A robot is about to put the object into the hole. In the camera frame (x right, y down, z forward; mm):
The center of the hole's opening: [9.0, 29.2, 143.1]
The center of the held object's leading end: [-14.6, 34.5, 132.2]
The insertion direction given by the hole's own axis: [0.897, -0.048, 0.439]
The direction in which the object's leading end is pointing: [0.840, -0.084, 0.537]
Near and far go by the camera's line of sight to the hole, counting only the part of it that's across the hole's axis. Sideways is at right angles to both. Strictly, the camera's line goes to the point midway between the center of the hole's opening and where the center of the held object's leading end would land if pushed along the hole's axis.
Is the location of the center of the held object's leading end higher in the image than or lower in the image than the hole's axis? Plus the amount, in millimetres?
4 mm lower

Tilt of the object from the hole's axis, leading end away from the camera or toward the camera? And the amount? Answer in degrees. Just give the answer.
6° away

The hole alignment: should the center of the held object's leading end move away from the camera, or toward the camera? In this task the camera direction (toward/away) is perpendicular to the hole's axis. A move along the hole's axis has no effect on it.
toward

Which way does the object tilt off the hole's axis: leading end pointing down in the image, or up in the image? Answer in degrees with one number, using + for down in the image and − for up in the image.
-4
